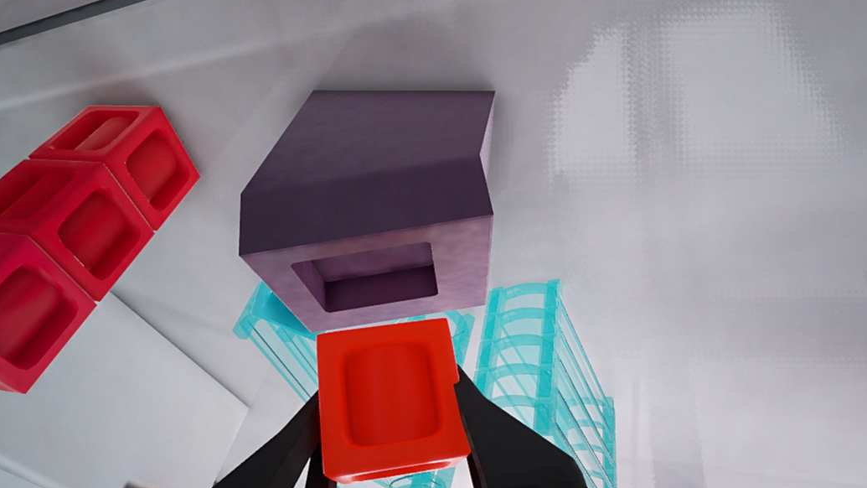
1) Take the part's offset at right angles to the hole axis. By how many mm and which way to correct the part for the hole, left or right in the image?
2.2 mm left

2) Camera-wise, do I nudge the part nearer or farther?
nearer

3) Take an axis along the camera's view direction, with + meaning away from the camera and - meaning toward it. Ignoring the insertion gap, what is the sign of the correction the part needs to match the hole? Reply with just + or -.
-

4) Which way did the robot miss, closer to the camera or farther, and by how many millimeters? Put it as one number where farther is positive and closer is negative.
+2.4 mm
